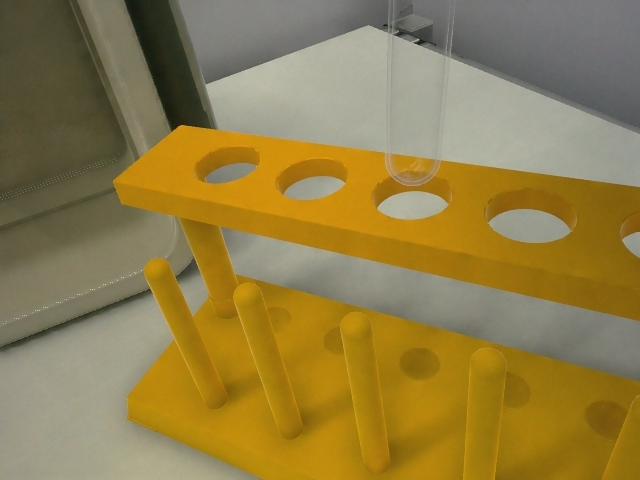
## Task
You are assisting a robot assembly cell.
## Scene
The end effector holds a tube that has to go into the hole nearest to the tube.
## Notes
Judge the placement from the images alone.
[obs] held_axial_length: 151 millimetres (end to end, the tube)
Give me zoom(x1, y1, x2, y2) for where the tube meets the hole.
zoom(270, 0, 590, 320)
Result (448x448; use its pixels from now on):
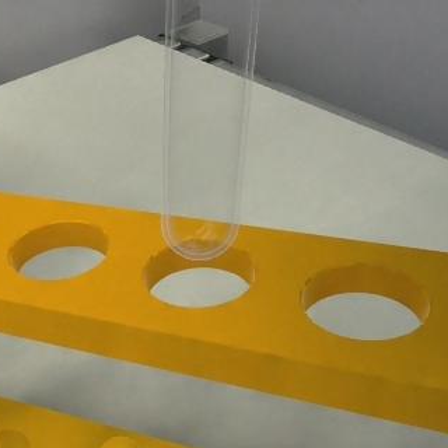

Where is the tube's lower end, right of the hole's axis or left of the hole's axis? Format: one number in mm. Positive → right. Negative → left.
0.0

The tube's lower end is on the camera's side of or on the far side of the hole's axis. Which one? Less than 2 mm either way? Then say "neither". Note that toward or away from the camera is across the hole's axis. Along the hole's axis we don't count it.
neither

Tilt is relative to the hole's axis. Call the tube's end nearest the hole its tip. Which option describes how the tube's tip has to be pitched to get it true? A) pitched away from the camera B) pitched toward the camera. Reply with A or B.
A

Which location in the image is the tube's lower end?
(197, 255)

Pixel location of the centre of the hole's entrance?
(198, 271)

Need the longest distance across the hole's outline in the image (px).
112 px

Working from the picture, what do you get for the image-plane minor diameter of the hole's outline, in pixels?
65 px

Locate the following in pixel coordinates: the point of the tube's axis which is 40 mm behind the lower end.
(209, 48)

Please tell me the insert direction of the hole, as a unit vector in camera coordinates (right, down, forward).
[0.14, 0.75, 0.64]

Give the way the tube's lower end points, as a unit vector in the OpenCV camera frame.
[0.05, 0.81, 0.59]

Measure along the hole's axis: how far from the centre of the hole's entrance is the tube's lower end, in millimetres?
3.8 mm

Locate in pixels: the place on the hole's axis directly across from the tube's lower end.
(197, 255)

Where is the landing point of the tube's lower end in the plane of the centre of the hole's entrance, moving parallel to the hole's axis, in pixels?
(198, 270)
